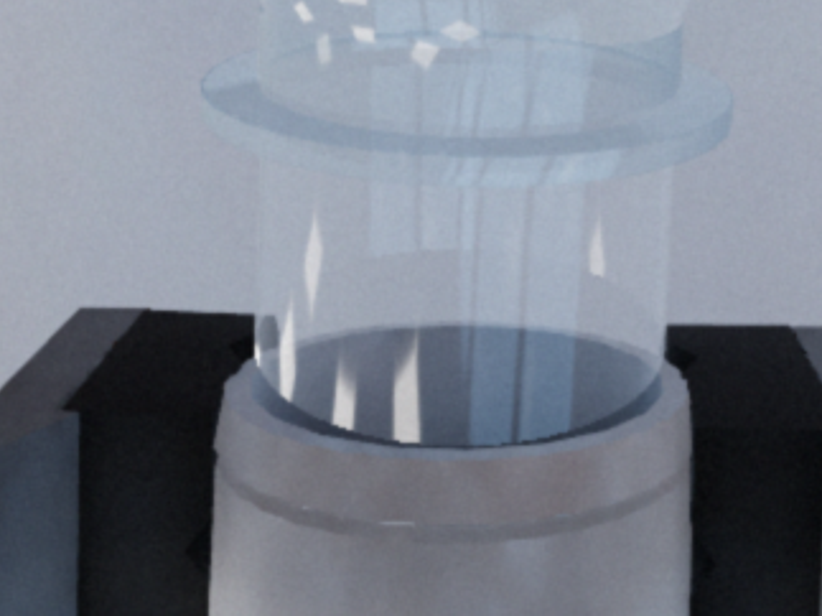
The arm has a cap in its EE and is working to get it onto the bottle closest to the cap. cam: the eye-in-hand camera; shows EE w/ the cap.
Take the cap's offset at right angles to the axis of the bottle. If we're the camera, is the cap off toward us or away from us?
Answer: away from us

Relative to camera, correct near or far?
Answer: Near

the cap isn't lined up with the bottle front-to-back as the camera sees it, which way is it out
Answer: back, away from the camera

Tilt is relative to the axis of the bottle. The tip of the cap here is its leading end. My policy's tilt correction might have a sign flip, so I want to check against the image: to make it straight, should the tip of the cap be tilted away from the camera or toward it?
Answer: The tip should be tilted toward the camera.

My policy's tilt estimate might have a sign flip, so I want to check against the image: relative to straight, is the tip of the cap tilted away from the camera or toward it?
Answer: The tip is tilted away from the camera.
